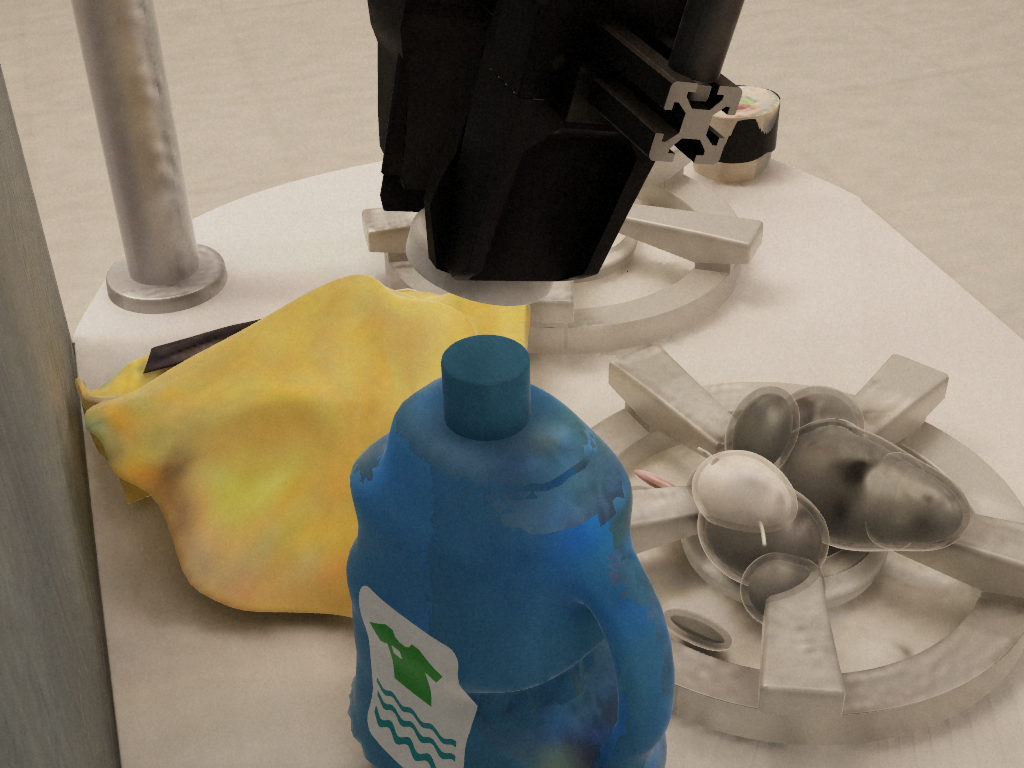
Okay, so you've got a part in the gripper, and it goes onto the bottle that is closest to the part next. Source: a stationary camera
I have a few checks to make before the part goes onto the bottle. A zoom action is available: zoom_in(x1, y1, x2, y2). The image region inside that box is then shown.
zoom_in(310, 170, 590, 450)
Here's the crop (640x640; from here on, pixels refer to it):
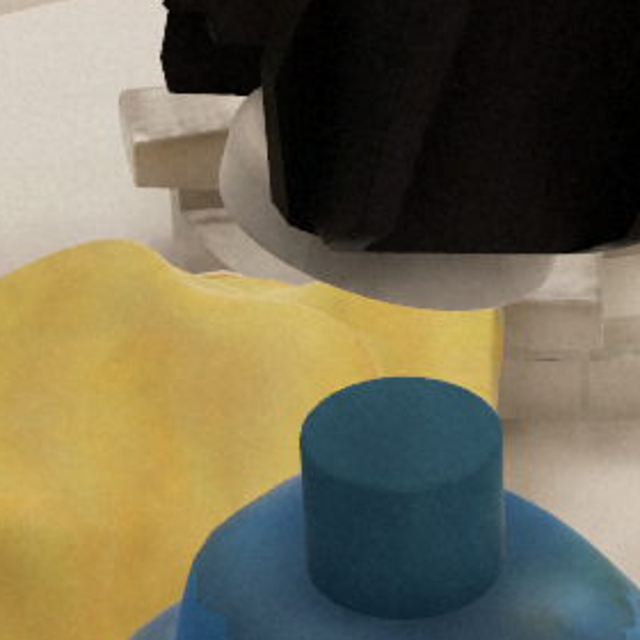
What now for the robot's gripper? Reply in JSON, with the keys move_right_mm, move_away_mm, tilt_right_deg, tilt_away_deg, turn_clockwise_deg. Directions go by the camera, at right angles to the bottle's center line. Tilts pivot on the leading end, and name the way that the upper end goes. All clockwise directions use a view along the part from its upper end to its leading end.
{"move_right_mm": 0.5, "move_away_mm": 0.7, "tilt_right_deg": -16, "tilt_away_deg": -3, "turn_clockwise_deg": 0}
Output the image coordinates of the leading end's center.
(386, 223)
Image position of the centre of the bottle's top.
(401, 428)
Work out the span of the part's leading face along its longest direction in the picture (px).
347 px
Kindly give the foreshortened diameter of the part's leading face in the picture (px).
153 px
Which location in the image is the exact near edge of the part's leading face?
(391, 307)
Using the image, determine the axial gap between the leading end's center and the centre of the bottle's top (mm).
18.4 mm
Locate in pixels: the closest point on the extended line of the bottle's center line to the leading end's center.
(393, 217)
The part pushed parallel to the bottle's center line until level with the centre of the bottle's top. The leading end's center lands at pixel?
(394, 434)
